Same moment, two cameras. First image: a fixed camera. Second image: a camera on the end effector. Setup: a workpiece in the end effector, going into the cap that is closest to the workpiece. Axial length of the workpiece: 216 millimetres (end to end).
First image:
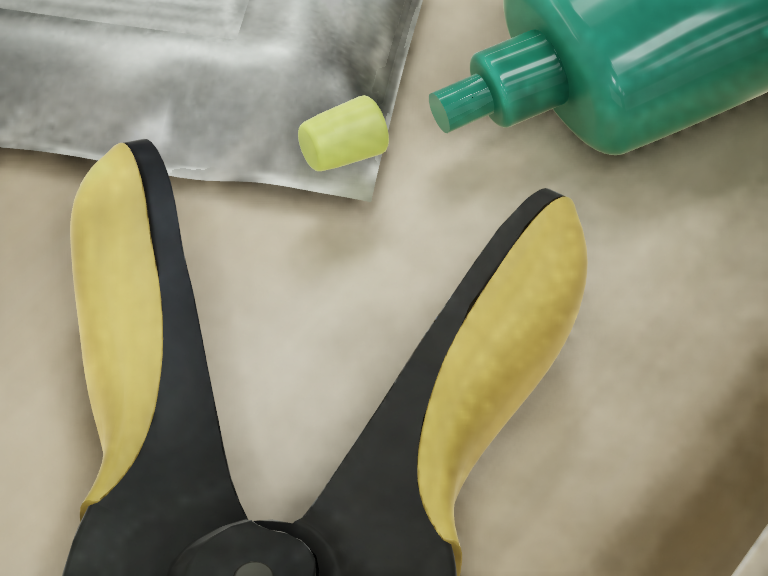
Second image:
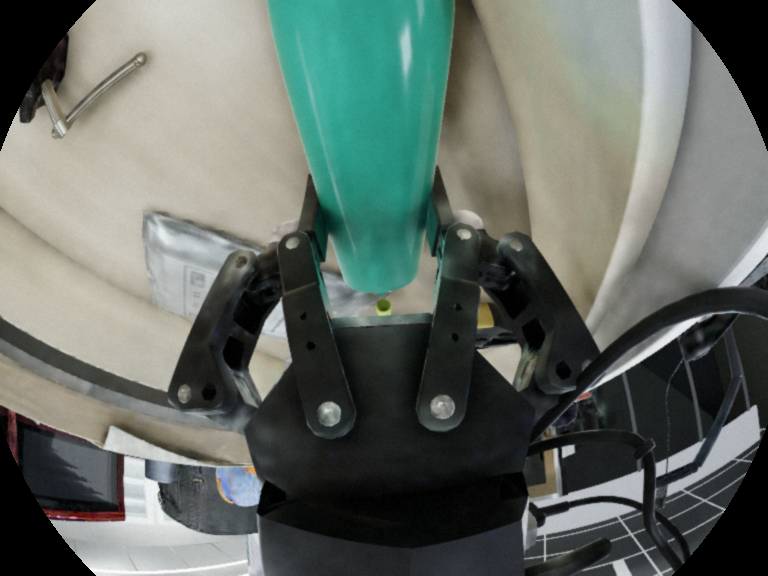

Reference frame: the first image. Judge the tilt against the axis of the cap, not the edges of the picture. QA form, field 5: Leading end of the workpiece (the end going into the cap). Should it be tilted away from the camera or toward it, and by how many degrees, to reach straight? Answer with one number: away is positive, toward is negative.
-5°

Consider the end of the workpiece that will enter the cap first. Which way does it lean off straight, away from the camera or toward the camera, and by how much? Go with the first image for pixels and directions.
Away from the camera, 5°

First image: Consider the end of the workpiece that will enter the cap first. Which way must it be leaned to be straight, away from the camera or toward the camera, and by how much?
Toward the camera, 5°

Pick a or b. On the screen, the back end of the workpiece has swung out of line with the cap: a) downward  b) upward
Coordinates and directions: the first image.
b

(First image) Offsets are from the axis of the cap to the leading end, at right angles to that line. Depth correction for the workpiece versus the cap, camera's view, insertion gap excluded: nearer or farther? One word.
nearer

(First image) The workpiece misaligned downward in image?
Yes
